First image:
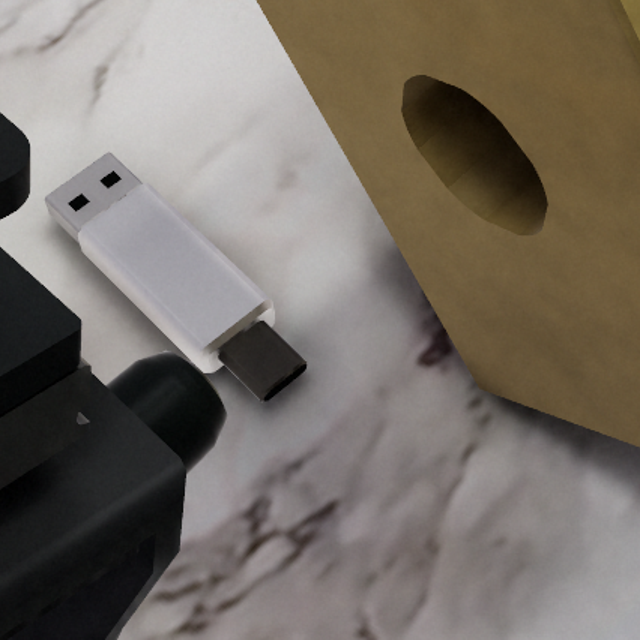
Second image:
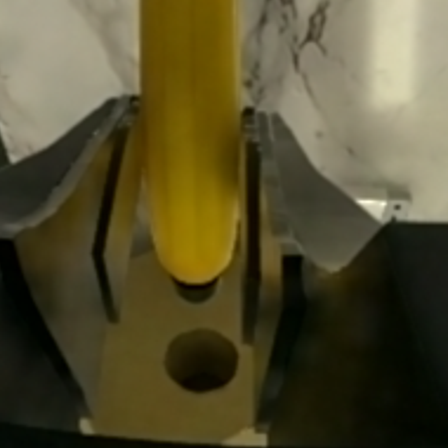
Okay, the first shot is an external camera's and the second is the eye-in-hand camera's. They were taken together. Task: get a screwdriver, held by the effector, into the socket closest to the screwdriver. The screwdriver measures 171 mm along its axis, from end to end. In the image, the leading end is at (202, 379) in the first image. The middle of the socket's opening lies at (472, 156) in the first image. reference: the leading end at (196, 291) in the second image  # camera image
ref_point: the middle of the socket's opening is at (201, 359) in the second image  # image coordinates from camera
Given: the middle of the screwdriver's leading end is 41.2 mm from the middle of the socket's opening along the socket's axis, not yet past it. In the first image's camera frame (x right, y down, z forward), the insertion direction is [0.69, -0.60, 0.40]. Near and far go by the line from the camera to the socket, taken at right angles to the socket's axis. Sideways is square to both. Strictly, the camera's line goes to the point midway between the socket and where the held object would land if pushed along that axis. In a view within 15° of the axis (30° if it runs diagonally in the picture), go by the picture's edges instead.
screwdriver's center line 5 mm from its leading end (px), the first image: (166, 411)
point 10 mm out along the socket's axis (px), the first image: (411, 210)
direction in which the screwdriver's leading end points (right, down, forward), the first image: [0.69, -0.62, 0.39]
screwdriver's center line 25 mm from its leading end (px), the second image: (194, 227)
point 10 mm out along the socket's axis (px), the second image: (200, 343)
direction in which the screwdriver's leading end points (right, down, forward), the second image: [-0.05, 0.79, 0.61]
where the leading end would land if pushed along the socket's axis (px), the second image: (199, 369)
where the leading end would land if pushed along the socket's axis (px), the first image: (473, 140)

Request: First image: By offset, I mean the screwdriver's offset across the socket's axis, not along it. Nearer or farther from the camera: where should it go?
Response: farther

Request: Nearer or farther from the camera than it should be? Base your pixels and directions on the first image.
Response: nearer

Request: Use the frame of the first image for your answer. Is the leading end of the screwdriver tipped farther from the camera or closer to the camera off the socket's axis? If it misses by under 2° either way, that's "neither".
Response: neither

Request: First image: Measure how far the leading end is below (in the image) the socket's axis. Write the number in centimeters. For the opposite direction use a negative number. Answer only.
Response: -0.1

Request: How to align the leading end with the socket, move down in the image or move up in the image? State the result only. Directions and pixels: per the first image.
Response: down

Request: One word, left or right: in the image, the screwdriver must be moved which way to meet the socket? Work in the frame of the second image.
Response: right

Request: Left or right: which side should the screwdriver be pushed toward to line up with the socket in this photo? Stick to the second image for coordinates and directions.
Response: right
